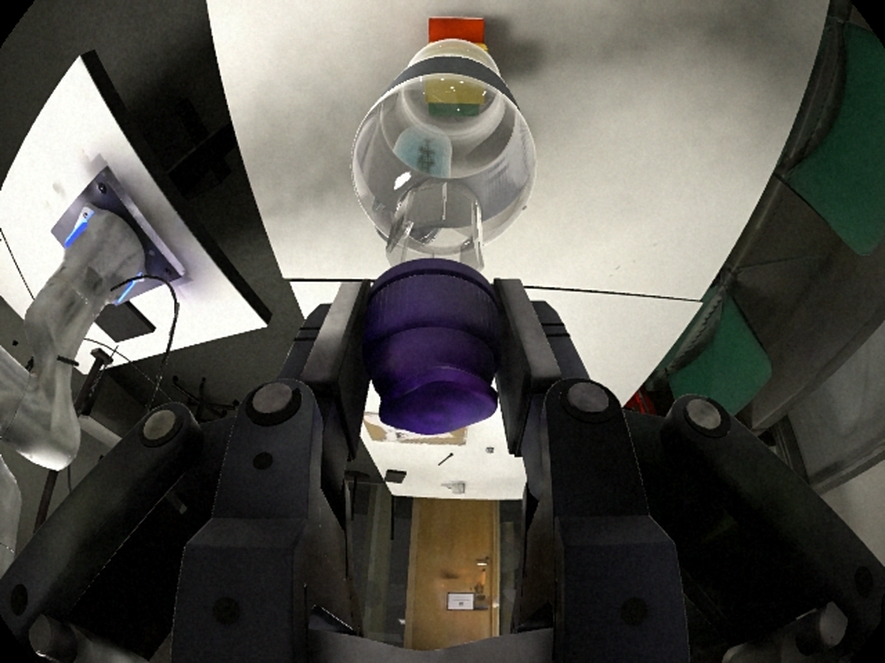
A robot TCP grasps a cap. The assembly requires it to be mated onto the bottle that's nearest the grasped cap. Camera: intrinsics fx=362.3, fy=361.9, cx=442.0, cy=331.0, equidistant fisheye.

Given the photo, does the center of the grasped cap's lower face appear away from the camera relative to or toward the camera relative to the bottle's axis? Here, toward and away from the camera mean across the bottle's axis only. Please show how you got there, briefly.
Leading end at [431, 308], bottle at [435, 260]
Gap along the axis ≈ 14.9 mm
Pushed straight on, it lands at [435, 267]
Its miss has a component of 7.3 px away from the camera
Scale that way ≈ 2.79 px/mm
Offset = 7.3 / 2.79 = 2.6 mm
Final answer: Away
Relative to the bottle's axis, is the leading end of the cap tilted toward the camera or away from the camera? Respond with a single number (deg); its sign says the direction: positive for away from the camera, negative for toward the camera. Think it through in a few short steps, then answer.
If it were straight, the cap would be seen about 48° from end-on
It's seen about 47° from end-on
Its tail end leans 48 - 47 = 1° toward the camera, so its leading end points away from the camera
Final answer: 1
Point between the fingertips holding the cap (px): [432, 313]
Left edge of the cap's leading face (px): [365, 306]
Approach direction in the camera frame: [0.04, -0.78, 0.62]
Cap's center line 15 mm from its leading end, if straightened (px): [427, 359]
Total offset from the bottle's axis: 2.6 mm
